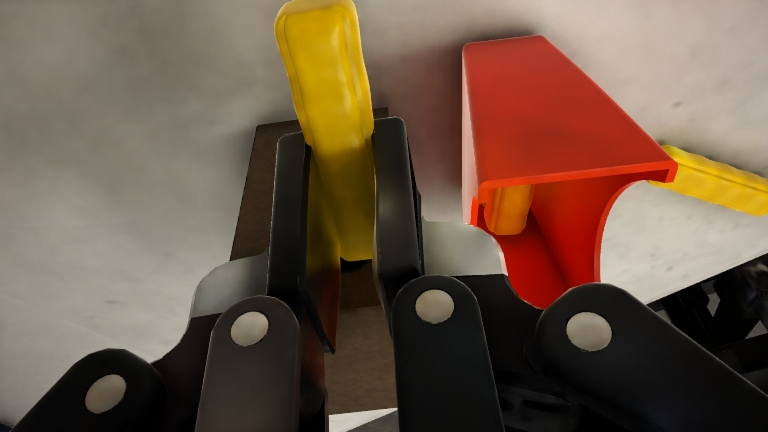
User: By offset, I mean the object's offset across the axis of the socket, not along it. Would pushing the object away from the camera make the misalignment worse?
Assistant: No

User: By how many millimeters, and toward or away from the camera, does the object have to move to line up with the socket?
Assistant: 5.2 mm away from the camera.

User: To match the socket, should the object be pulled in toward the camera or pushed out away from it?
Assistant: Pushed out

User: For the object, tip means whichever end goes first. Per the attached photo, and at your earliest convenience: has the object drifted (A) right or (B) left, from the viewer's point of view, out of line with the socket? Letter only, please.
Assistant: A

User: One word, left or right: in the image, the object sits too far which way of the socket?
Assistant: right

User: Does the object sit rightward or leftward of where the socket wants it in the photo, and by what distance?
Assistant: Rightward, 5.5 mm

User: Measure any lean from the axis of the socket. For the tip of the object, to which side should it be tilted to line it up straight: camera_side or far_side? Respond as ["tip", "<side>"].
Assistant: ["tip", "far_side"]

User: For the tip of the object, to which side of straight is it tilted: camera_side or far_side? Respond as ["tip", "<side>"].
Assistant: ["tip", "camera_side"]

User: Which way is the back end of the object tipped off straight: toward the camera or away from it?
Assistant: The back end is tipped away from the camera.
